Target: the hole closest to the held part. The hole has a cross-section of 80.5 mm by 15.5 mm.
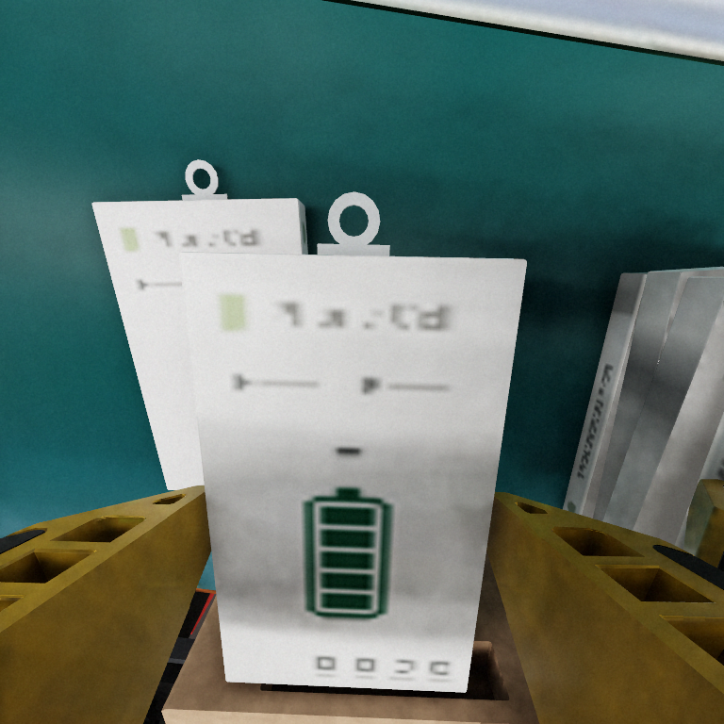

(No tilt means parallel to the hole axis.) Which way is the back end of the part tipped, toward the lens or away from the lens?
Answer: Away from the lens
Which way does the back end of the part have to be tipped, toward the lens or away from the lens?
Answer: Toward the lens
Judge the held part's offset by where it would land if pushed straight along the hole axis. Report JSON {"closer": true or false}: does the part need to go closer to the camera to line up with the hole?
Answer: {"closer": false}
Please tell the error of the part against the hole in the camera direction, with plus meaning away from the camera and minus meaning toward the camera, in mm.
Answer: -0.7 mm
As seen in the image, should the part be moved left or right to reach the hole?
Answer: Right
